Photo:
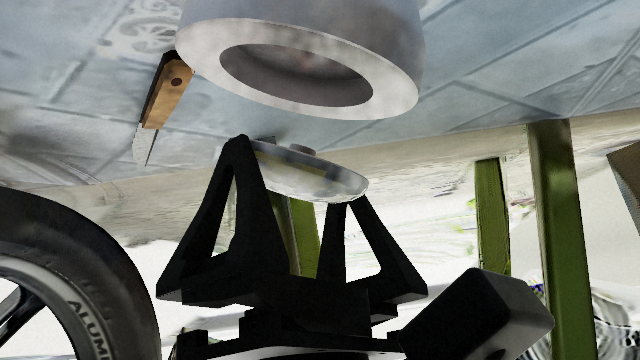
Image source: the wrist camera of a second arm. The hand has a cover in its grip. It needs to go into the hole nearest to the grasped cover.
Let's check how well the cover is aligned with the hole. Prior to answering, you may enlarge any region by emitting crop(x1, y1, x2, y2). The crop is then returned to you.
crop(90, 0, 450, 360)
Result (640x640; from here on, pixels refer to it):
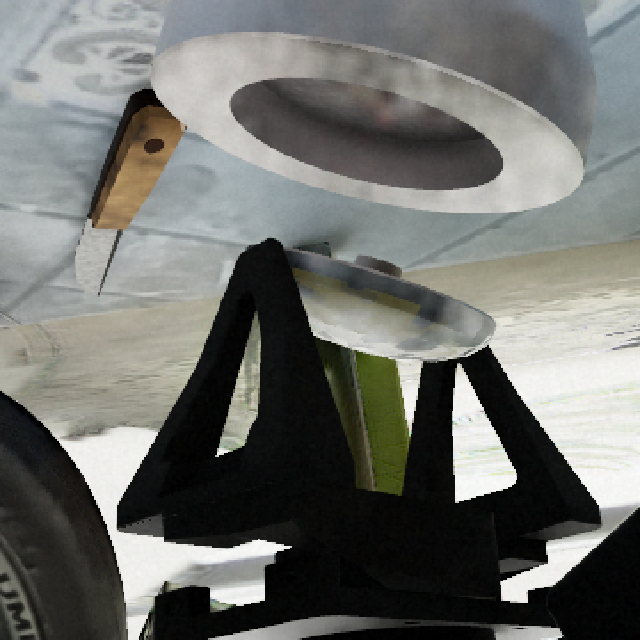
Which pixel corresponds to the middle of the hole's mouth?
[366, 140]
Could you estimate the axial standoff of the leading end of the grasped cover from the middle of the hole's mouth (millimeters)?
30 mm
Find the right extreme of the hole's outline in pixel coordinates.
[501, 172]
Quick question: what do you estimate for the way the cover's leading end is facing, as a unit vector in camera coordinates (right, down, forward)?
[0.29, -0.95, 0.08]
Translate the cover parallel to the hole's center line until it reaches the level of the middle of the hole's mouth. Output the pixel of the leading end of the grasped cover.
[401, 166]
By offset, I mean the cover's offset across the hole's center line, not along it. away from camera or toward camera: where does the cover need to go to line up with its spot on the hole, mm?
toward camera, 16 mm
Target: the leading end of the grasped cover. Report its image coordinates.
[379, 262]
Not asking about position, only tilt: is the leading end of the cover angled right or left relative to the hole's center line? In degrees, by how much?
Right, 4 deg
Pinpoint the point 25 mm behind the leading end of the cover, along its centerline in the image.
[354, 343]
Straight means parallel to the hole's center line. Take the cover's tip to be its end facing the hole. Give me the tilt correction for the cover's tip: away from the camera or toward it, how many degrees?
Away from the camera, 5°
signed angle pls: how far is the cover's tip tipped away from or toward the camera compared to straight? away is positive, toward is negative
-5°
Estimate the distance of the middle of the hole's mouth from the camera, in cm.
29.7 cm
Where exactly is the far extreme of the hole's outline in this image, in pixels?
[360, 180]
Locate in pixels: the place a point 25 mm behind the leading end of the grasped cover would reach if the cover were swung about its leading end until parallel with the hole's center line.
[361, 344]
